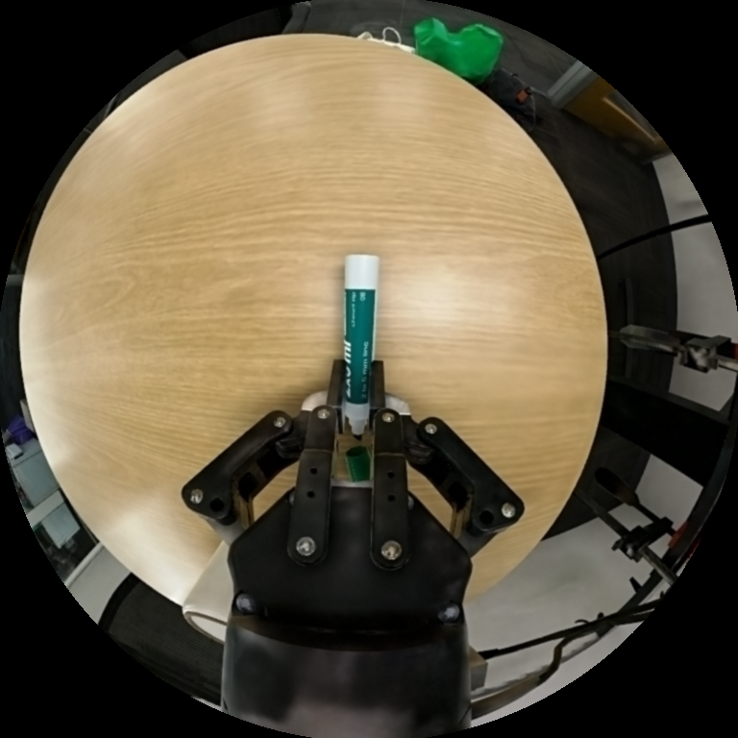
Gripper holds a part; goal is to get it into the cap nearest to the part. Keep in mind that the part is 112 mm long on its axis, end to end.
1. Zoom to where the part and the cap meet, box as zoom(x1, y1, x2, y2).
zoom(320, 380, 420, 480)
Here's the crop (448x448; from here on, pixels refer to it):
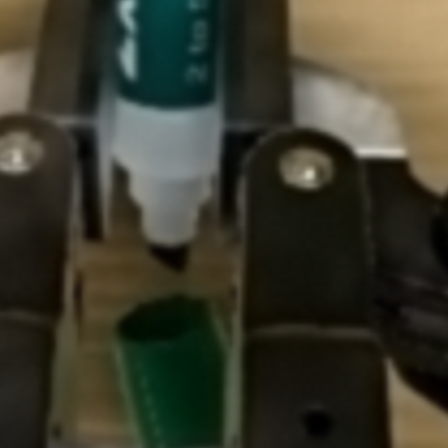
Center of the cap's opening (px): (162, 319)
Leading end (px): (175, 266)
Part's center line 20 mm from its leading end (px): (177, 149)
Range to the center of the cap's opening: 17.5 cm
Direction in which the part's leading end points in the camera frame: [-0.04, 0.95, 0.32]
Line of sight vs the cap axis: 61°
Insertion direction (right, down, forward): [0.22, 0.95, 0.20]
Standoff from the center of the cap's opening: 8 mm
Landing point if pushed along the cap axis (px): (188, 313)
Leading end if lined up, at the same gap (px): (148, 272)
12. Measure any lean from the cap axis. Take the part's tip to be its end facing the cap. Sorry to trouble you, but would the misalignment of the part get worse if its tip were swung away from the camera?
Yes
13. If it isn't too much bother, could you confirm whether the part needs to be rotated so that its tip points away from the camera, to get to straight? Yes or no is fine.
No
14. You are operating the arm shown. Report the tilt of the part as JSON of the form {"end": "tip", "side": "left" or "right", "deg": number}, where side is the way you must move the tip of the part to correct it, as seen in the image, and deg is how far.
{"end": "tip", "side": "right", "deg": 13}
